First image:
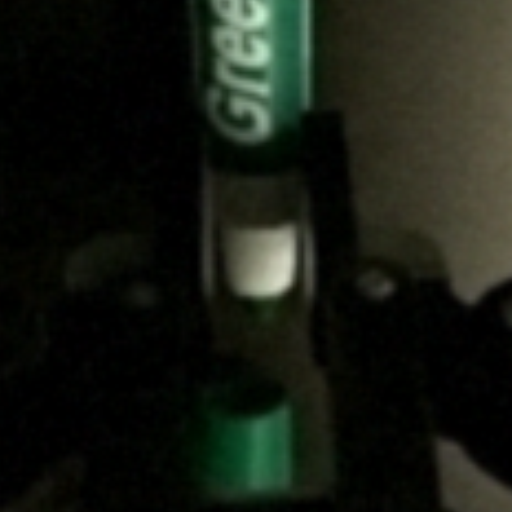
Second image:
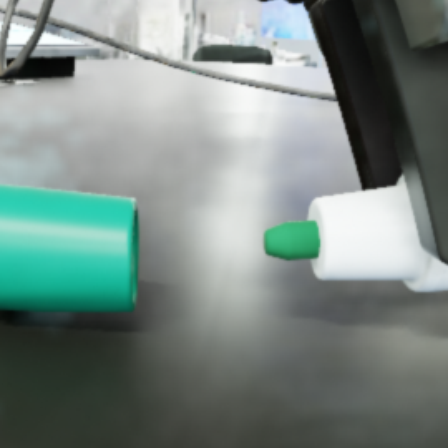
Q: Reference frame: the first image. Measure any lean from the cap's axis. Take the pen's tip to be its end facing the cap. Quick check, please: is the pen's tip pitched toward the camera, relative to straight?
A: No

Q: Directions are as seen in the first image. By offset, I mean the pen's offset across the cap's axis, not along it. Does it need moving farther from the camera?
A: Yes.

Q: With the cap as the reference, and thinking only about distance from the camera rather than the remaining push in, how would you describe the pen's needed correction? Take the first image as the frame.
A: Further from the camera

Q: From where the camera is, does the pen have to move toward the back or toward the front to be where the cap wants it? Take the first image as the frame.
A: back

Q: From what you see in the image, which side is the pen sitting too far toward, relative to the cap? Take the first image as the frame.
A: The right

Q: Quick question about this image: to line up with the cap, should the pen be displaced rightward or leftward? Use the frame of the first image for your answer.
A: It should be displaced leftward.

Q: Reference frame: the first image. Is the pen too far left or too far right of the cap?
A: right
